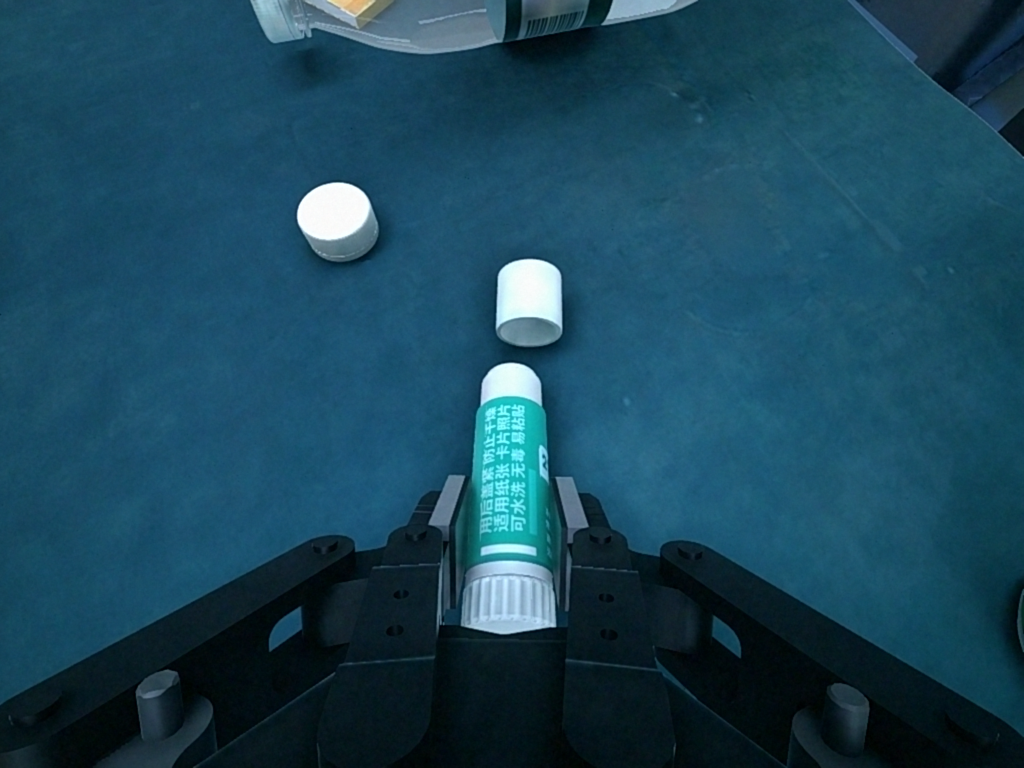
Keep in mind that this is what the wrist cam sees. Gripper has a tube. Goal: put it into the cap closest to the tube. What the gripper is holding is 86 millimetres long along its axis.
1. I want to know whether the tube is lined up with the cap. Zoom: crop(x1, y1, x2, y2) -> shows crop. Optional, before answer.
crop(300, 270, 700, 670)
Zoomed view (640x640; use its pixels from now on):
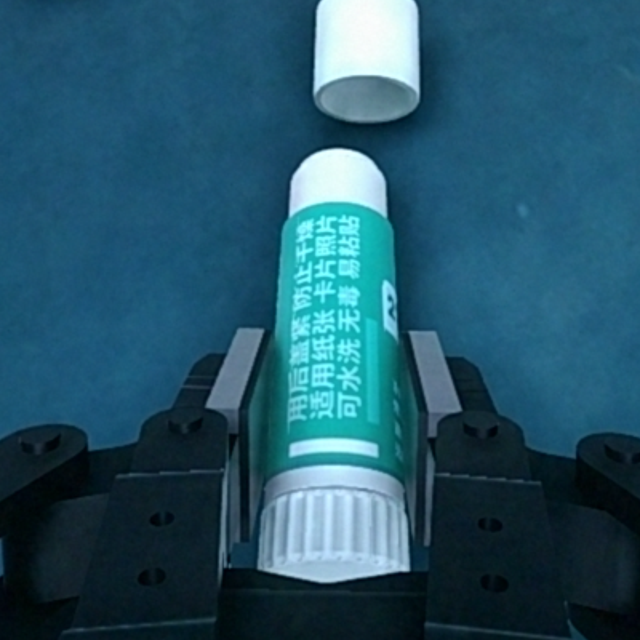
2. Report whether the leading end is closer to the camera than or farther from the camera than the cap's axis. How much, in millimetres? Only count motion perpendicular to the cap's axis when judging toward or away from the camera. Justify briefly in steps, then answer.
Leading end at x=338, y=176, cap at x=366, y=100
Gap along the axis ≈ 19.4 mm
Pushed straight in, it lands at x=340, y=100
Its miss has a component of 0.6 px farther from the camera
Scale that way ≈ 1.93 px/mm
Offset = 0.6 / 1.93 = 0.3 mm
So: farther, 0.3 mm
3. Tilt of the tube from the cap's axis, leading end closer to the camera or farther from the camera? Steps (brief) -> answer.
If it were straight, the tube would be seen about 68° from end-on
It's seen about 49° from end-on
Its back end leans 68 - 49 = 19° closer to the camera, so its leading end points farther from the camera
So: farther
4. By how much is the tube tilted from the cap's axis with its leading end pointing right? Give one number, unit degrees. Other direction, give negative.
-1
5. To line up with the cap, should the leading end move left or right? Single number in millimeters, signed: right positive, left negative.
6.2
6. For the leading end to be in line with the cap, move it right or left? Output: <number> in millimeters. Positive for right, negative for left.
6.2
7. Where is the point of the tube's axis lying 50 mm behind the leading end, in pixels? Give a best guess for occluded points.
x=335, y=376
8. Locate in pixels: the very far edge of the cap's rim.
x=365, y=120
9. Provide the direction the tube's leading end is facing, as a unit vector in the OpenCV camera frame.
[0.01, -0.76, 0.65]
